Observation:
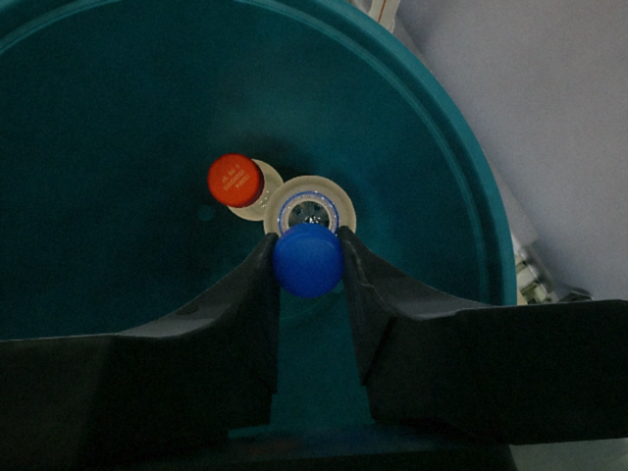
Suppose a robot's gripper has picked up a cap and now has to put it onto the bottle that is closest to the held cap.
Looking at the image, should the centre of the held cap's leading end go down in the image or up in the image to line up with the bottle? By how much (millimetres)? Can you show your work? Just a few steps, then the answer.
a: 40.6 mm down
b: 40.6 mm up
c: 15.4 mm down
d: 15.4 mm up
Leading end at (308, 255), bottle at (308, 221)
Gap along the axis ≈ 6.2 mm
Pushed straight on, it lands at (308, 254)
Its miss has a component of 33.1 px down in the image
Scale that way ≈ 2.15 px/mm
Offset = 33.1 / 2.15 = 15.4 mm
=> d
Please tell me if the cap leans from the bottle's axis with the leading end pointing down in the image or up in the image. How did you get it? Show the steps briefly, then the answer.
Leading end at (308, 255)
10 mm back along its center line: (308, 263)
If it were straight, that would be at (307, 258)
The difference has a component of 5.6 px down in the image
At about 2.41 px/mm, that's 5.6 / 2.41 = 2.3 mm
Its tail end leans asin(2.3 / 10) = 13° that way, so its leading end points up in the image
=> up
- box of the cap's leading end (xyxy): [274, 222, 342, 287]
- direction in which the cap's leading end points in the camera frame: [-0.04, -0.27, 0.96]
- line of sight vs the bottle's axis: 1°
